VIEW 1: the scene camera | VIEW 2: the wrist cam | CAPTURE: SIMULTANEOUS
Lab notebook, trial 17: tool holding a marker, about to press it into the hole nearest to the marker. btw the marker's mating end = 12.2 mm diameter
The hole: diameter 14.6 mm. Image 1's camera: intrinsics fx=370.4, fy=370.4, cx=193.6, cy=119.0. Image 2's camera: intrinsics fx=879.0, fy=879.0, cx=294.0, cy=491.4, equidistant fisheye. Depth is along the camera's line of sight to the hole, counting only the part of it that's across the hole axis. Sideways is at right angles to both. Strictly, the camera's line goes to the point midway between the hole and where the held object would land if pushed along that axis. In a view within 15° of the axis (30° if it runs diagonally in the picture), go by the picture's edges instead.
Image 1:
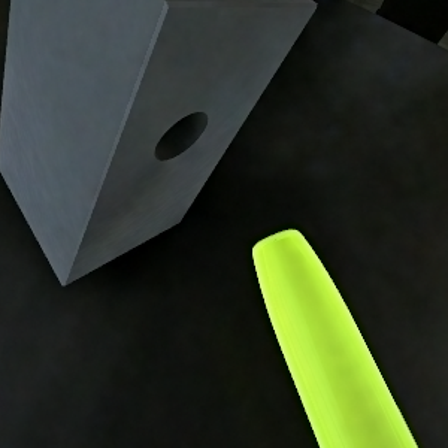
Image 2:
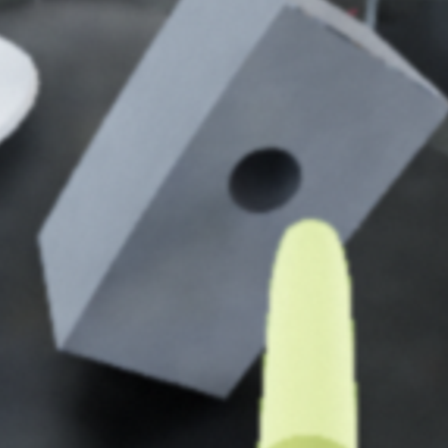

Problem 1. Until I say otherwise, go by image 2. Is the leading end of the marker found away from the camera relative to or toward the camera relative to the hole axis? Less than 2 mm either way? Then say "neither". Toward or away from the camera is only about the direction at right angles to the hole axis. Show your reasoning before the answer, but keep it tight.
Image 2: leading end at (310, 240), hole at (265, 181)
Image 1: leading end at (274, 237), hole at (182, 137)
Let g be the gap along the axis, d the offset away from image 2's camera, and s the offset to the right in image 2
s ≈ 1.6 mm
In image 2 it looks 12.3 mm out along the axis: 0.56 g + 0.83 d - 0.01 s = 12.3
In image 1 it looks 24.0 mm out along the axis: 0.91 g + 0.39 d - 0.11 s = 24.0
Solving: g = 28.4 mm, d = -4.3 mm
=> toward
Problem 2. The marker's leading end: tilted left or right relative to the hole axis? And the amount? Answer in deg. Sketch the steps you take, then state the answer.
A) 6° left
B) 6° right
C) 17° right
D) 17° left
Leading end at (310, 240)
30 mm back along its center line: (309, 357)
If it were straight, that would be at (377, 354)
The difference has a component of 60.7 px left
At about 7.09 px/mm, that's 60.7 / 7.09 = 8.6 mm
Its tail end leans asin(8.6 / 30) = 17° that way, so its leading end points right
=> C
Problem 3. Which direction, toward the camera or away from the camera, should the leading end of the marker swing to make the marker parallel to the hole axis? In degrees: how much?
toward, 9°
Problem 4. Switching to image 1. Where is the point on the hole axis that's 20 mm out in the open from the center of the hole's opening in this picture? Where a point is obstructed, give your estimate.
(243, 207)
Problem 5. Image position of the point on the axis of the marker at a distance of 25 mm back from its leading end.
(349, 406)
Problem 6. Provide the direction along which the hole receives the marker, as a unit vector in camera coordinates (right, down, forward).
[-0.61, -0.67, 0.42]
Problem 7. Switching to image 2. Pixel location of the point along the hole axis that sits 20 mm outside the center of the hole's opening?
(297, 235)
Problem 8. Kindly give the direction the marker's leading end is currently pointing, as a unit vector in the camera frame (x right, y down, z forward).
[0.02, -0.76, 0.65]
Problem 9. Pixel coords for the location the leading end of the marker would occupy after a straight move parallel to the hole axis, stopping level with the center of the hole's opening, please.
(263, 161)
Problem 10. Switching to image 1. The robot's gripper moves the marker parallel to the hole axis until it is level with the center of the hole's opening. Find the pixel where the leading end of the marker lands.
(178, 128)
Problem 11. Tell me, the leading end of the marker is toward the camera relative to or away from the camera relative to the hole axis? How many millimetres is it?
toward, 4.4 mm
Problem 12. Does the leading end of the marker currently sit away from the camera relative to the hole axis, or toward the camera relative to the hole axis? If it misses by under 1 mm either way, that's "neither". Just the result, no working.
toward
